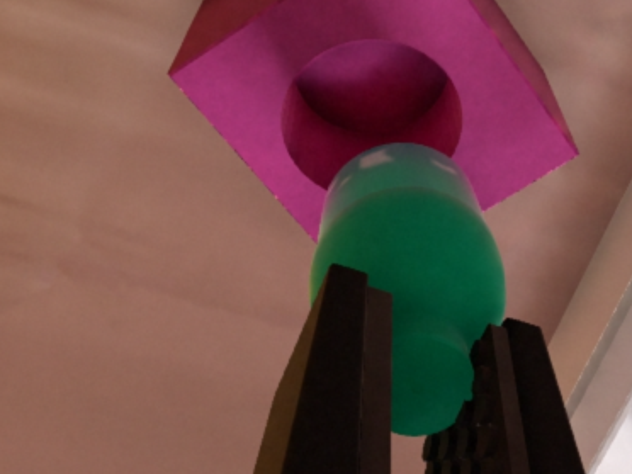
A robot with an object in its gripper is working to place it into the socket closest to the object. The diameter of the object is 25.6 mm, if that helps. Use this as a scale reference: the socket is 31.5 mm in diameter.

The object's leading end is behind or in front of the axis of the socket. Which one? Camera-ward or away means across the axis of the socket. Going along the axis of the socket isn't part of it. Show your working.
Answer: Leading end at [400, 212], socket at [372, 122]
Gap along the axis ≈ 21.8 mm
Pushed straight in, it lands at [395, 141]
Its miss has a component of 19.7 px away from the viewer
Scale that way ≈ 5.06 px/mm
Offset = 19.7 / 5.06 = 3.9 mm
Answer: behind
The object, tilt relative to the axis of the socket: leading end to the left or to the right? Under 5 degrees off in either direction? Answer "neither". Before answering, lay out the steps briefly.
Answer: Leading end at [400, 212]
30 mm back along its center line: [411, 329]
If it were straight, that would be at [408, 352]
The difference has a component of 4.1 px to the right
At about 8.25 px/mm, that's 4.1 / 8.25 = 0.5 mm
Its back end leans asin(0.5 / 30) = 1° that way, so its leading end points to the left
Answer: neither
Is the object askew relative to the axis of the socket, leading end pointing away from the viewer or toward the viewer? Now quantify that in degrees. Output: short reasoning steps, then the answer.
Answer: If it were straight, the object would be seen about 34° from end-on
It's seen about 28° from end-on
Its back end leans 34 - 28 = 6° toward the viewer, so its leading end points away from the viewer
Answer: 6 degrees away
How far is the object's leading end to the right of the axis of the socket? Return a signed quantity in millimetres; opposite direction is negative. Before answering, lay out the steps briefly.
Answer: Leading end at [400, 212], socket at [372, 122]
Gap along the axis ≈ 21.8 mm
Pushed straight in, it lands at [395, 141]
Its miss has a component of 22.9 px to the right
Scale that way ≈ 5.74 px/mm
Offset = 22.9 / 5.74 = 4.0 mm
Answer: 4.0
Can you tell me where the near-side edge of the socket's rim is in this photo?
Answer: [368, 39]
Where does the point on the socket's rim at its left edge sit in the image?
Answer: [280, 126]
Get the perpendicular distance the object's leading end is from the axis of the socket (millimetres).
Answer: 5.6
